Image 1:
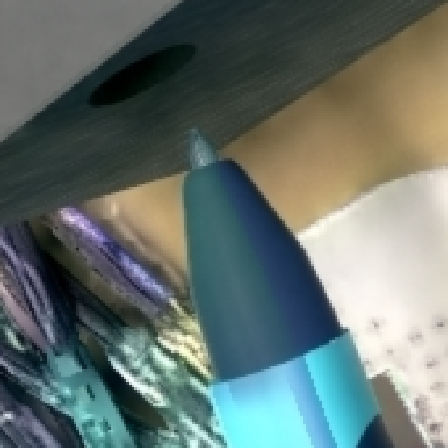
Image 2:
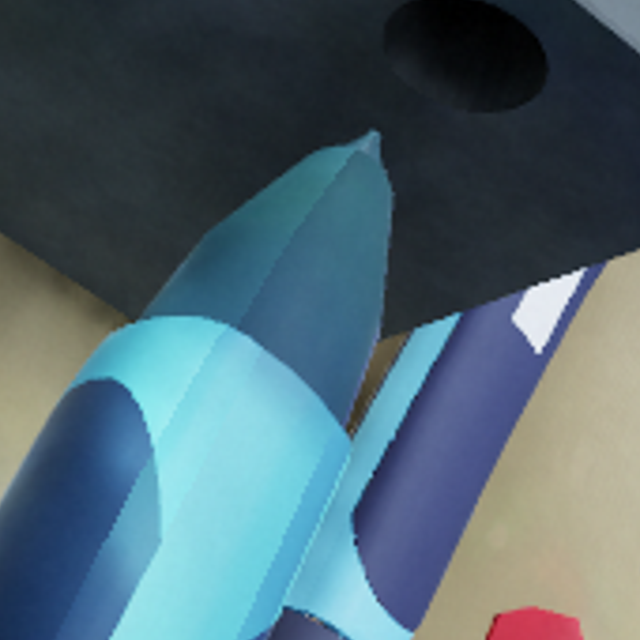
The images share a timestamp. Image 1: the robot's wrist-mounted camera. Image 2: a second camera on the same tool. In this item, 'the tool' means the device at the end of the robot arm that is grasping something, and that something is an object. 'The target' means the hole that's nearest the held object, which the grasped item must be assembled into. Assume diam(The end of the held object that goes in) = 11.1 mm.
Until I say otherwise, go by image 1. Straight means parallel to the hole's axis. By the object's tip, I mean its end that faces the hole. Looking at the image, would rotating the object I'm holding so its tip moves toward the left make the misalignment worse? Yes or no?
No
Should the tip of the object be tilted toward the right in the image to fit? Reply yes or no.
no
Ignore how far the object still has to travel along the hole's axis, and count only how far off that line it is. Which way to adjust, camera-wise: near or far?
Near.
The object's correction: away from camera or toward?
Toward the camera.
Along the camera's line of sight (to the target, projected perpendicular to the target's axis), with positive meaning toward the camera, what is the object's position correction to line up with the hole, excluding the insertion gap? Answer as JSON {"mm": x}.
{"mm": 6.8}
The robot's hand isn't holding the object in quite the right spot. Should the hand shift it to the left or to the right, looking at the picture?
It should shift it to the left.
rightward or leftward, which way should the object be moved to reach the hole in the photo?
leftward
